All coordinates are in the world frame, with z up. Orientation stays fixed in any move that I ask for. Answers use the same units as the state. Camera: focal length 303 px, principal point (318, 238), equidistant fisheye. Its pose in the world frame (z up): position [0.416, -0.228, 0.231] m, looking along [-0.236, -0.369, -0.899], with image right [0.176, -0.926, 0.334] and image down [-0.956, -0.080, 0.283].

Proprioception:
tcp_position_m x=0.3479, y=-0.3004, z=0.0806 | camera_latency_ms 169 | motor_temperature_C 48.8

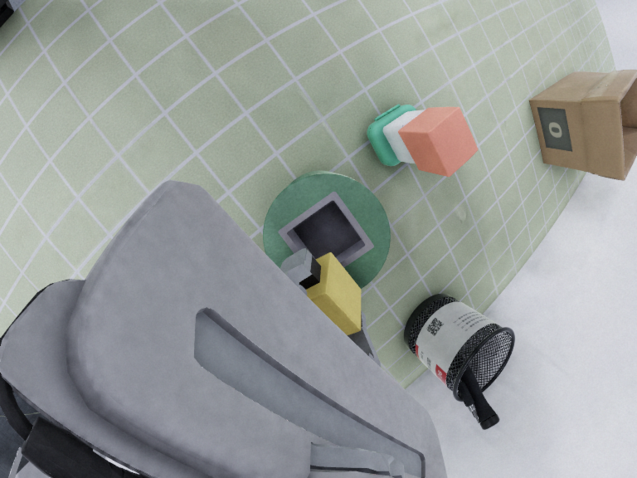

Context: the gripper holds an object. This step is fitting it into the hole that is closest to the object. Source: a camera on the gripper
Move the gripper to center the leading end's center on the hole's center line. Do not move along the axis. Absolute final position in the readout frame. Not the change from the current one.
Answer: x=0.3724, y=-0.2976, z=0.0794
